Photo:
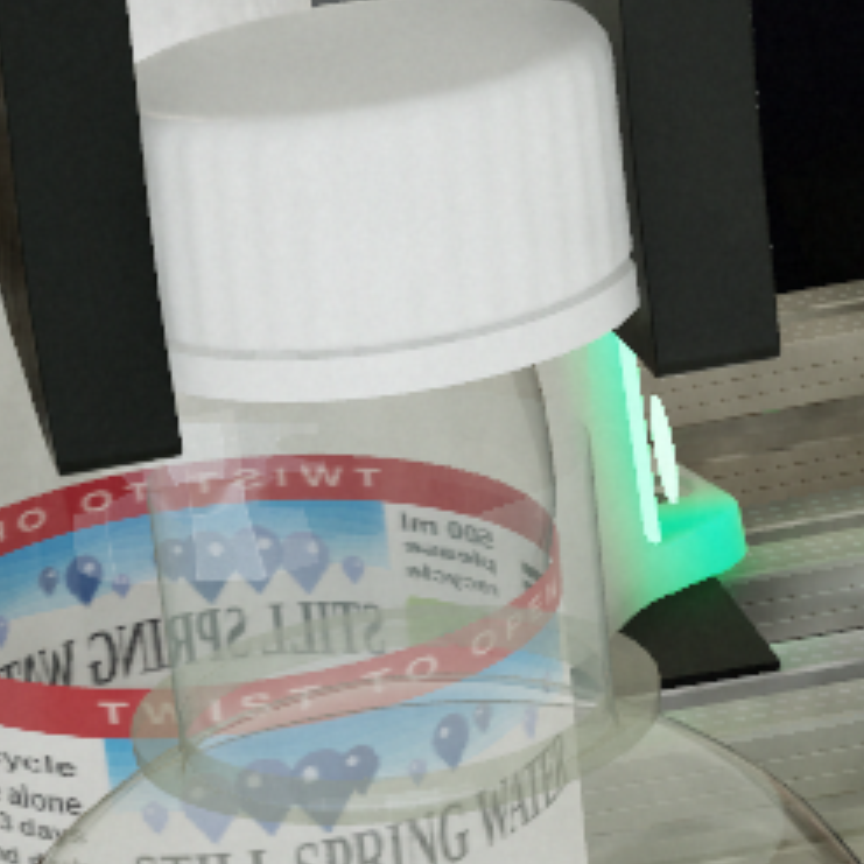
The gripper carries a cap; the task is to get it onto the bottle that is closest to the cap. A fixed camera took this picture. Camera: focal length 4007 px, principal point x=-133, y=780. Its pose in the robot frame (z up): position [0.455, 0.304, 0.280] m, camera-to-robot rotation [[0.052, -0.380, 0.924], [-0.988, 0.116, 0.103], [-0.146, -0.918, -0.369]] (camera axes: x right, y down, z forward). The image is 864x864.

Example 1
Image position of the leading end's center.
x=380, y=317

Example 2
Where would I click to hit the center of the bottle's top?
x=391, y=694

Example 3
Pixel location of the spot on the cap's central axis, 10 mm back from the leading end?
x=360, y=138

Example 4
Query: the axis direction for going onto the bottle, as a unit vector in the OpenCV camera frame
[0.15, 0.92, 0.37]

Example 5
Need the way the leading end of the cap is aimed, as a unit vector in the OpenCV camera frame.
[0.15, 0.91, 0.37]

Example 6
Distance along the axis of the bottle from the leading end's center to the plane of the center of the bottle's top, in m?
0.0215 m

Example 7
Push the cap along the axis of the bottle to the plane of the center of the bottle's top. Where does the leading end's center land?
x=418, y=684

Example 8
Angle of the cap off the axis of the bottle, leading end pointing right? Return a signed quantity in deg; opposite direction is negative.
0

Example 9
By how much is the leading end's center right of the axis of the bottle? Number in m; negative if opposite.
0.0015

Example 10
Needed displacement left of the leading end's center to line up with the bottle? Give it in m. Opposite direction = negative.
0.0015

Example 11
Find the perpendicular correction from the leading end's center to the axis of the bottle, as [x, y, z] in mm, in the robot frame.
[-1.1, 1.6, 0.0]

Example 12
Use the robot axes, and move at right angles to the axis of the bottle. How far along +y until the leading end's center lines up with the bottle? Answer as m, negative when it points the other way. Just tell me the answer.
0.0016

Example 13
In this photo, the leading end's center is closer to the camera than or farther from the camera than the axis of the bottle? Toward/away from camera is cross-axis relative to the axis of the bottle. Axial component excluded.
farther

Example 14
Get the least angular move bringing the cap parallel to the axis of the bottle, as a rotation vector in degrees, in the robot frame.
[0, 0, 0]

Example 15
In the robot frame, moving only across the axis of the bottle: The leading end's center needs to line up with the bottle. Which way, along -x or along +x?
-x
